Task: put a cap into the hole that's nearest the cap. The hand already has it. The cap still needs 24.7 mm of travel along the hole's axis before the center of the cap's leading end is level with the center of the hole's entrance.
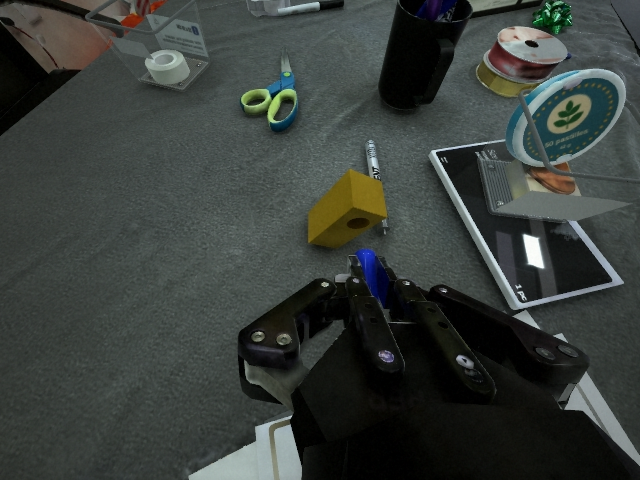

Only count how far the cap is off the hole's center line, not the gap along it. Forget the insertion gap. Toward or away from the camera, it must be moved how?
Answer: Toward the camera
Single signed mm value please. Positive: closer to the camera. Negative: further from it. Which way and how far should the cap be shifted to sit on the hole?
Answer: 7
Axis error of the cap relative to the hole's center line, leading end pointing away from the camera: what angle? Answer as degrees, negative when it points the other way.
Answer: 10
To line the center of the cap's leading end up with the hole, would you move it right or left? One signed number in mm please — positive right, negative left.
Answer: -3
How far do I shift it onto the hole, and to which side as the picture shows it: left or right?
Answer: 3 mm to the left
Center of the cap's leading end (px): (364, 253)
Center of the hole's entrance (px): (358, 223)
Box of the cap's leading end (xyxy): [354, 248, 375, 258]
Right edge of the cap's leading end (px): (375, 253)
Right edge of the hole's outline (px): (369, 222)
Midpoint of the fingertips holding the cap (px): (365, 267)
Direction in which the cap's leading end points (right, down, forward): [0.05, -0.83, 0.55]
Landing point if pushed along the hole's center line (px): (361, 227)
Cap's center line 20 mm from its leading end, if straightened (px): (367, 277)
